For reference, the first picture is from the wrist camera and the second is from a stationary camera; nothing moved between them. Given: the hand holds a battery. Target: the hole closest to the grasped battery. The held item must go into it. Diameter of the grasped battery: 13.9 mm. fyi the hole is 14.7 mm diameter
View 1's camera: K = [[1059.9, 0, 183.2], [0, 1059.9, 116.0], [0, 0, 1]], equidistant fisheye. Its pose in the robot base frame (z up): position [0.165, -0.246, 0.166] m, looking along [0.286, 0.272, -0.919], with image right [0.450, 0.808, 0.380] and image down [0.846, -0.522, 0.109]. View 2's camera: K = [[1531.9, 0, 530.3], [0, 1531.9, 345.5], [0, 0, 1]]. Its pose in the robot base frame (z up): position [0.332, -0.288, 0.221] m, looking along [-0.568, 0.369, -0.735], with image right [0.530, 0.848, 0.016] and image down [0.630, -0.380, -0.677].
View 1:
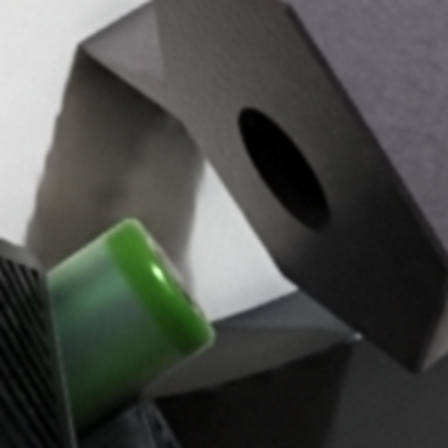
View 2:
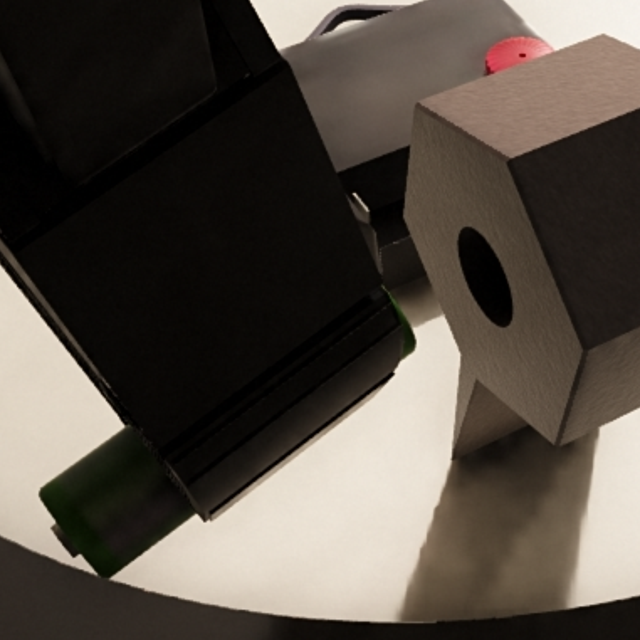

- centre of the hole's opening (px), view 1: (283, 170)
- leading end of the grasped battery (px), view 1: (177, 275)
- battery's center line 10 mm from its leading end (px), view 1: (89, 335)
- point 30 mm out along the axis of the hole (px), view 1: (29, 342)
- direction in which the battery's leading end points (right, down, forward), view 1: [0.82, -0.57, 0.03]
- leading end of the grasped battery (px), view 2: (387, 304)
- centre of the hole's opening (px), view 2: (484, 277)
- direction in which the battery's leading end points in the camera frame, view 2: [0.77, -0.59, 0.25]
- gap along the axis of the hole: 15.3 mm
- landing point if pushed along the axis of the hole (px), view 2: (488, 262)
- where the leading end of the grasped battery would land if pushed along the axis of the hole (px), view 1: (306, 186)

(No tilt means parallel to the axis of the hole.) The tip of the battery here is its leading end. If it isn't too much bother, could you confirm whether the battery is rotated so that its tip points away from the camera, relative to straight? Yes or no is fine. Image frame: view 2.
No

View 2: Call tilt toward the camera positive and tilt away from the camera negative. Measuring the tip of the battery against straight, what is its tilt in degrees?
+6°

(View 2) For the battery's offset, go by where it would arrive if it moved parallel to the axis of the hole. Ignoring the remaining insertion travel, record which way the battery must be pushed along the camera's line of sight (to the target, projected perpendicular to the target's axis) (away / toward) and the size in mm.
Away, 3.6 mm

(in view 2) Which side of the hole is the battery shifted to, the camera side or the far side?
The camera side, 3.6 mm.

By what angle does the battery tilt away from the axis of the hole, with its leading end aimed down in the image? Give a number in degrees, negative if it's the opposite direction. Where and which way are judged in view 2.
-13

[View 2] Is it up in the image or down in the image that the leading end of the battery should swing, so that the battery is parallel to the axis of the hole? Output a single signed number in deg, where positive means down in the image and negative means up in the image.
13
